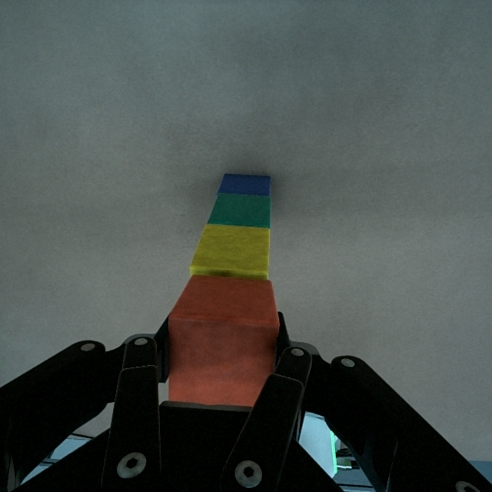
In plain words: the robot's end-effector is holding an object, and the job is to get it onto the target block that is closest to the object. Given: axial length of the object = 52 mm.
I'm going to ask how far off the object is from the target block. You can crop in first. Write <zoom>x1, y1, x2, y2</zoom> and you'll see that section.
<zoom>140, 240, 390, 490</zoom>
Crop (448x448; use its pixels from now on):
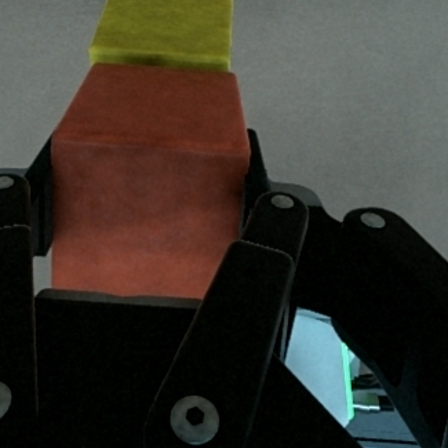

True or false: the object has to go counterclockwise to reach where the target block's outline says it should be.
True.

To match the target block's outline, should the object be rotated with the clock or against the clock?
against

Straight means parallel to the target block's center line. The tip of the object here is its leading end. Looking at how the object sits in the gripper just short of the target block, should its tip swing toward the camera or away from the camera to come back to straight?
Its tip should swing 24° toward the camera.

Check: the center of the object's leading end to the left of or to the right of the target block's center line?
Right

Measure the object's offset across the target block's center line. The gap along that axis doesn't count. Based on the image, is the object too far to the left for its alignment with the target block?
No

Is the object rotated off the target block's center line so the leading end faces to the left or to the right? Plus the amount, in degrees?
0°

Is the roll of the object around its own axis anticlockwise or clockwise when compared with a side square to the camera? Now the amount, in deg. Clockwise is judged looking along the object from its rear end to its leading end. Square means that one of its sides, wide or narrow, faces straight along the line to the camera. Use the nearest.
Anticlockwise, 5°

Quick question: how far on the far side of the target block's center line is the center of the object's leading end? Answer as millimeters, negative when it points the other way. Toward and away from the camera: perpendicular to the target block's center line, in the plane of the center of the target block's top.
0.0

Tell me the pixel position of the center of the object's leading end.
(160, 131)

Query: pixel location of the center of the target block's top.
(158, 102)

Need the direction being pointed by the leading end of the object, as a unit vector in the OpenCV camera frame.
[0.02, -0.25, 0.97]

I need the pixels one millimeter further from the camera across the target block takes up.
1.8

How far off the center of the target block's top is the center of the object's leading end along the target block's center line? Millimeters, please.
13.3 mm

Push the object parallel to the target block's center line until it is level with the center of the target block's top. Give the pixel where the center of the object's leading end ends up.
(165, 103)

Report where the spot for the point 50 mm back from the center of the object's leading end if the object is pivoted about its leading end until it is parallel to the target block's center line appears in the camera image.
(135, 274)

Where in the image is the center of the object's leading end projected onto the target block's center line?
(153, 130)
